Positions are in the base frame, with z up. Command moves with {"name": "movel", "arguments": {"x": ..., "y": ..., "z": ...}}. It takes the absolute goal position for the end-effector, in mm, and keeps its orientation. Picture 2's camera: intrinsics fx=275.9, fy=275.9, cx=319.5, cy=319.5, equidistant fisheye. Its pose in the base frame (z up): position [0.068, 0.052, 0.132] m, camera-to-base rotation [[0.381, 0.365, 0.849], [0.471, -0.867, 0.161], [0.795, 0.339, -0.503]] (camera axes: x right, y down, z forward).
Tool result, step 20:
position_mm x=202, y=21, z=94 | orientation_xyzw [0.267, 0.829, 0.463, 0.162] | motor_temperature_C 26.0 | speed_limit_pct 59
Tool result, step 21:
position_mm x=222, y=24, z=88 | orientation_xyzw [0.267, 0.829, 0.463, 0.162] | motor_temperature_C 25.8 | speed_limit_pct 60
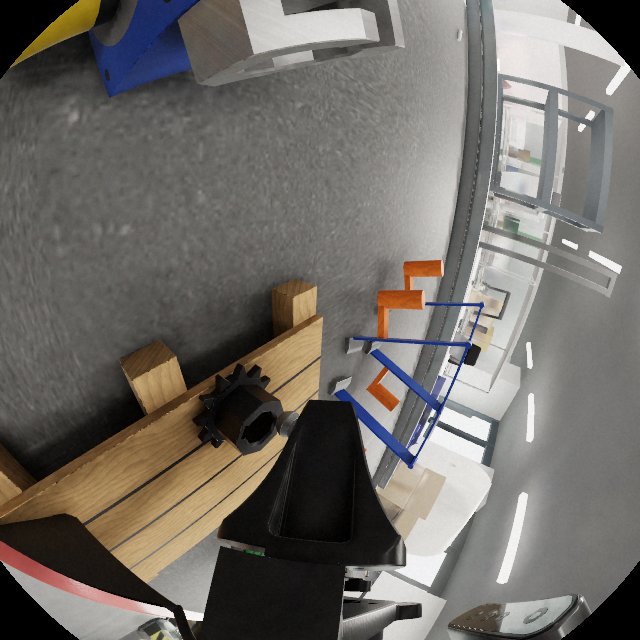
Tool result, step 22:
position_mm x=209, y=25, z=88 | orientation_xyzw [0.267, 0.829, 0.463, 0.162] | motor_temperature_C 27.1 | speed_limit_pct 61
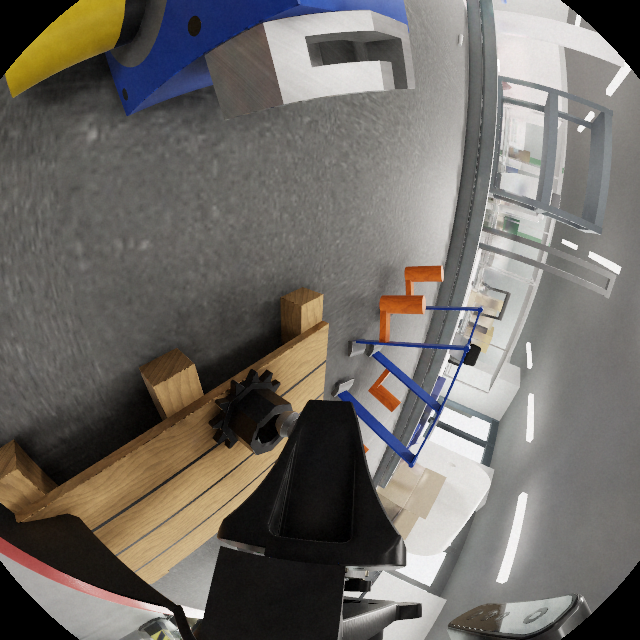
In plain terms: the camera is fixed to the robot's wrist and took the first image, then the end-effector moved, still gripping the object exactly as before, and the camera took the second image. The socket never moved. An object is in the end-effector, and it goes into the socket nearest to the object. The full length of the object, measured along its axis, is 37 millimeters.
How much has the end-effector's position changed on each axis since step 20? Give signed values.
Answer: x=7, y=4, z=-6
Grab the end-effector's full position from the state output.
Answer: x=209, y=25, z=88
